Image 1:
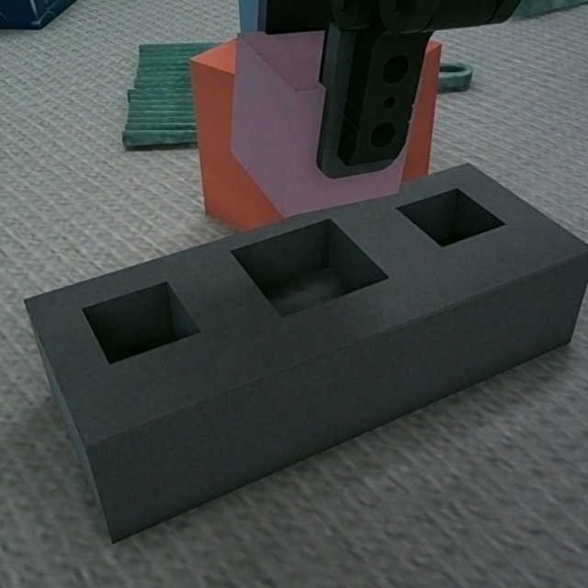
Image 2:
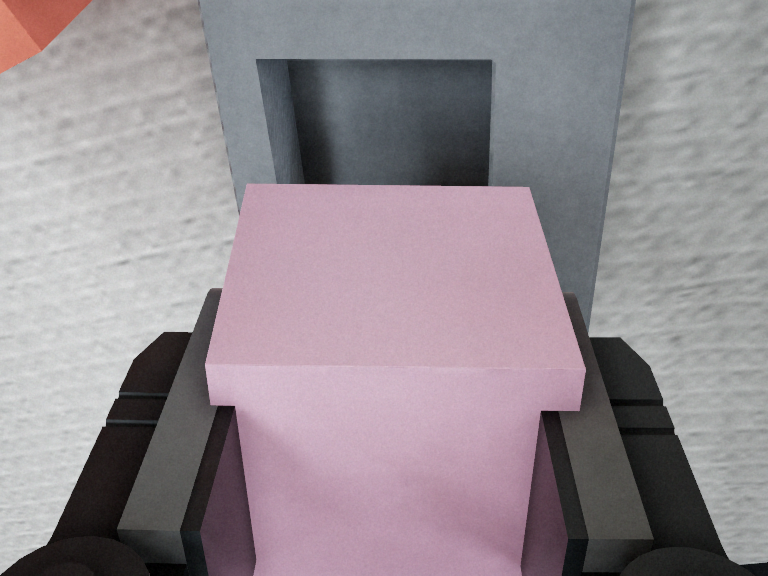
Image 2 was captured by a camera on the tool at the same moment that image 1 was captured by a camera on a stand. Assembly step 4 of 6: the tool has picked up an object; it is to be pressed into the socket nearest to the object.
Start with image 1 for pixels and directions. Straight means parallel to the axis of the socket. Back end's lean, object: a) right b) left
a
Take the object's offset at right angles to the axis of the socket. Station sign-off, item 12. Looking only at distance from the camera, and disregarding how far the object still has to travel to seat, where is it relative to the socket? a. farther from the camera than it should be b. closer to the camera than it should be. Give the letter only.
b
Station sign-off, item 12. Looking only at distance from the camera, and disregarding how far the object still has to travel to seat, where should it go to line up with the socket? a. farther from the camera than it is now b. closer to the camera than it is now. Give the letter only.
a
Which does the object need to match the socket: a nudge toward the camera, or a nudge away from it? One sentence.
It needs a nudge away from the camera.
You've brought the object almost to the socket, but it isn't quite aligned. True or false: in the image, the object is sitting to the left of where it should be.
False
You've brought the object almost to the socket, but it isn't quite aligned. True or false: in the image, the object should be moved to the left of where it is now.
True
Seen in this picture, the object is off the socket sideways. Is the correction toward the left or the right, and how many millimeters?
Toward the left, 1.5 mm
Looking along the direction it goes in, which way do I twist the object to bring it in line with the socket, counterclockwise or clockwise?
Twist it 2° counterclockwise.
